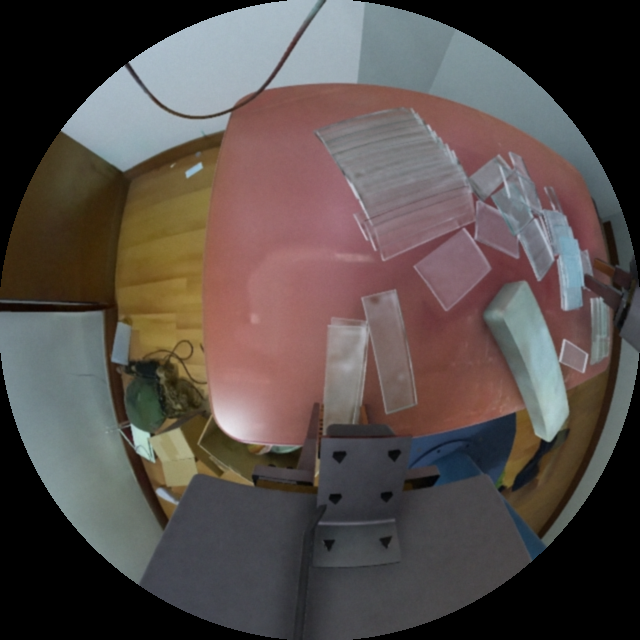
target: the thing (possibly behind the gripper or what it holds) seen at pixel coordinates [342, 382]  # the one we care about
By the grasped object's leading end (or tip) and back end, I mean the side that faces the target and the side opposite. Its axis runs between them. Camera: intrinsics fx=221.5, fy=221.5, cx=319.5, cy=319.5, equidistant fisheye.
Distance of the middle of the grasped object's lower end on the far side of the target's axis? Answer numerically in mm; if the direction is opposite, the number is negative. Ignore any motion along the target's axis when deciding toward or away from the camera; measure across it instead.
4.4
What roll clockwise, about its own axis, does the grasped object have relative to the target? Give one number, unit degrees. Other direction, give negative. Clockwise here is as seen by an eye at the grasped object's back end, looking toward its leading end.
-3
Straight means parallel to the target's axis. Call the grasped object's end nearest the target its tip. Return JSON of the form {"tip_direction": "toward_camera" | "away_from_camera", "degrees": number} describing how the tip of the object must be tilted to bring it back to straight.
{"tip_direction": "away_from_camera", "degrees": 7}
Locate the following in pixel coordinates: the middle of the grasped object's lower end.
(343, 392)
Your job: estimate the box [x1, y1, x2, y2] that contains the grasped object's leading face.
[321, 324, 368, 443]
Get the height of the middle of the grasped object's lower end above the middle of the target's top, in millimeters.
8.2 mm
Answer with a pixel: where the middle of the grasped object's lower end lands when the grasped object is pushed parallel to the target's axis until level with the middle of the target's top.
(342, 388)
